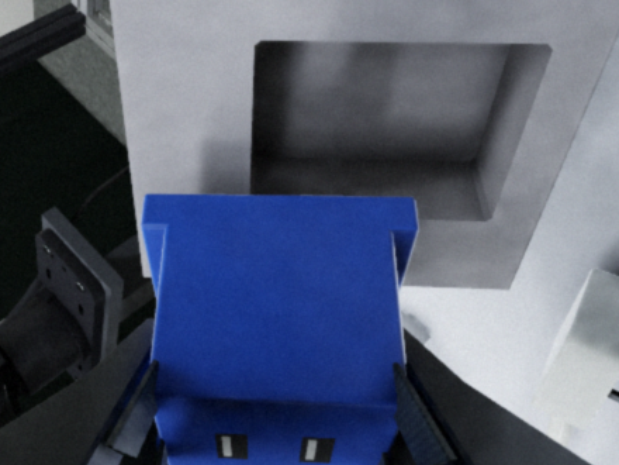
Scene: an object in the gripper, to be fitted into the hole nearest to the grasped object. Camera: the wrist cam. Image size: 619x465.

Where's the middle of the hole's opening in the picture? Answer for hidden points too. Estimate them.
x=383, y=139
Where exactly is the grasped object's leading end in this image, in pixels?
x=275, y=254
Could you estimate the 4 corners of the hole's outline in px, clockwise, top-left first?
x=254, y=40, x=555, y=44, x=490, y=221, x=249, y=214
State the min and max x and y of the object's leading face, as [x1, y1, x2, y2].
[143, 189, 416, 307]
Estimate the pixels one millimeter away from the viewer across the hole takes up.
3.6
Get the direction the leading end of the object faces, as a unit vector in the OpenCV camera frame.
[0.07, -0.81, 0.58]
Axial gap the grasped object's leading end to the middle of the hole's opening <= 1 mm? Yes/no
No
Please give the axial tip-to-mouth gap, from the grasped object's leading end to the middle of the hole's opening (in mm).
13.4 mm
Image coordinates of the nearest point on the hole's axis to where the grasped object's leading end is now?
x=390, y=182
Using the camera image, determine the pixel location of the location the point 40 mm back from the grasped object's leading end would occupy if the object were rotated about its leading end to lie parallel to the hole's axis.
x=276, y=414
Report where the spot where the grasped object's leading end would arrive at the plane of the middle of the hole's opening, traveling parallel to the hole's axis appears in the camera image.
x=275, y=211
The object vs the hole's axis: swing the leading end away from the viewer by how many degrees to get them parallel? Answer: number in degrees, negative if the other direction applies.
8
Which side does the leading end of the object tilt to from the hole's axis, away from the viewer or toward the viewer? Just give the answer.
Toward
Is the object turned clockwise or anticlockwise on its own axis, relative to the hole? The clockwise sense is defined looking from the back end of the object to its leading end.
Anticlockwise
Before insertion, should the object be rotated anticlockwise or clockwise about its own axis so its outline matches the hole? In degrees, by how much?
Clockwise, 2°
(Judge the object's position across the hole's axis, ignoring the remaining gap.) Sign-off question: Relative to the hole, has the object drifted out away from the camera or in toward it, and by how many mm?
Out away from the camera, 19.2 mm
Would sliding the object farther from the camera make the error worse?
Yes
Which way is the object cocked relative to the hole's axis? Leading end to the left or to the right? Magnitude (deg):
Right, 1°
